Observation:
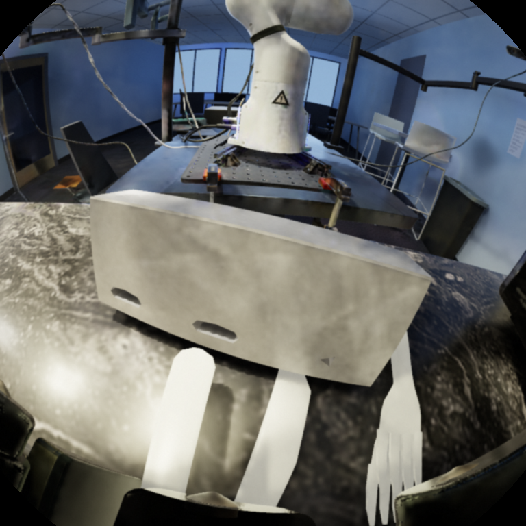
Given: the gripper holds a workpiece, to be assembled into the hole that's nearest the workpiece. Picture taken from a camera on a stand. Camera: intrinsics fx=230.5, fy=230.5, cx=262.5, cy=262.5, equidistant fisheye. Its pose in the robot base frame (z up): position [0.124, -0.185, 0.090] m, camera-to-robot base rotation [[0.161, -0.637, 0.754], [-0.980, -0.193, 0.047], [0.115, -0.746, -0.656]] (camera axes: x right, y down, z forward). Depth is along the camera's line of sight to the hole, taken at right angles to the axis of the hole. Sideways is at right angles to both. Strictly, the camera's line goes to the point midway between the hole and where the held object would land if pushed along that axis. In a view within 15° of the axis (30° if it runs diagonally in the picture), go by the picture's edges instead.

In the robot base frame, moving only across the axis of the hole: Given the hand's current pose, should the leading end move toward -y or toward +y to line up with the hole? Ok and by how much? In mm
-y, 1.8 mm

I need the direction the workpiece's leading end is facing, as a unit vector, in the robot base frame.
[0.99, 0.11, -0.10]

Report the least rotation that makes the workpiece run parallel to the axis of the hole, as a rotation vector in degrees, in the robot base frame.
[-3, 13, -11]

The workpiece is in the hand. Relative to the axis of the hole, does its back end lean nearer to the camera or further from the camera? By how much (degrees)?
further, 9°

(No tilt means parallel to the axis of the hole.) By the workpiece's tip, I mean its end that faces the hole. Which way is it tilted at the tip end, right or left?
left

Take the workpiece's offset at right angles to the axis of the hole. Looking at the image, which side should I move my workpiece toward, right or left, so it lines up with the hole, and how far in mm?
Right, 1.5 mm

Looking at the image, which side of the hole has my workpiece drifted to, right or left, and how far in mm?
Left, 1.5 mm
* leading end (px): [197, 349]
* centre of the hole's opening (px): [214, 330]
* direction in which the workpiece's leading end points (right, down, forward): [0.04, -0.58, 0.82]
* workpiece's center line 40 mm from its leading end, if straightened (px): [126, 457]
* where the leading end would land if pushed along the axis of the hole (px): [210, 329]
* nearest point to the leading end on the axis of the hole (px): [202, 350]
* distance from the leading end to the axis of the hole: 1.8 mm
